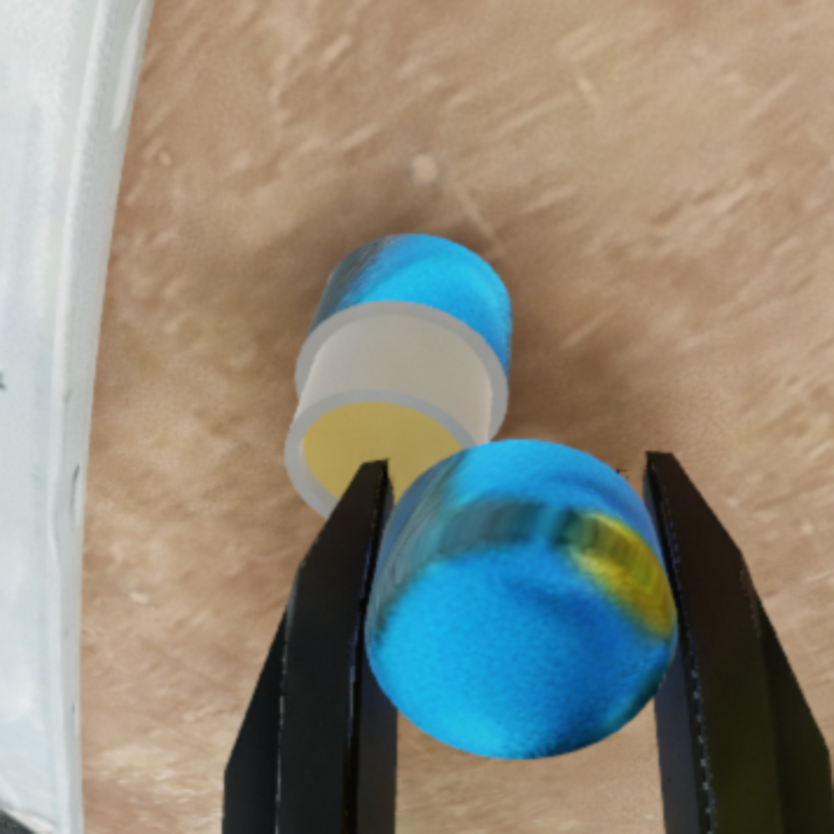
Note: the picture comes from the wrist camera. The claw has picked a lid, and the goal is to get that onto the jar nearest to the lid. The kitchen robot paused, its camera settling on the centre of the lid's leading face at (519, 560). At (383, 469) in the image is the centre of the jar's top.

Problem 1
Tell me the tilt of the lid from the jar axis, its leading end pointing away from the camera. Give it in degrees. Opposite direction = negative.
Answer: 15.2
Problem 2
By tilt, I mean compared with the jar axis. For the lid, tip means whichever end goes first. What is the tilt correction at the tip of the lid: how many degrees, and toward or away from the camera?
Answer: 15.2° toward the camera
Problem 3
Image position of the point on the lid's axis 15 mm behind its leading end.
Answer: (521, 635)
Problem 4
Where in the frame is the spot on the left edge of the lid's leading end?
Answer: (382, 542)
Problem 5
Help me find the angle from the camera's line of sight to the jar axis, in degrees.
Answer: 43.4°
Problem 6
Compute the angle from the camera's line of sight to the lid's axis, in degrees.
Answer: 32.8°
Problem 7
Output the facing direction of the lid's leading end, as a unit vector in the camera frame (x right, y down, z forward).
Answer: [-0.02, -0.33, 0.94]
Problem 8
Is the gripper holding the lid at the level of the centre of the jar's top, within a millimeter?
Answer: no
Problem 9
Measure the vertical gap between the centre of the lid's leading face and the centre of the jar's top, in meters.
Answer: 0.0143 m
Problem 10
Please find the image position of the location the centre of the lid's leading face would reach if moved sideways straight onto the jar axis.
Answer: (366, 548)
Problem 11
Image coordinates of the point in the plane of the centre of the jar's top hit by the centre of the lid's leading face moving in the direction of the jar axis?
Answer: (523, 479)
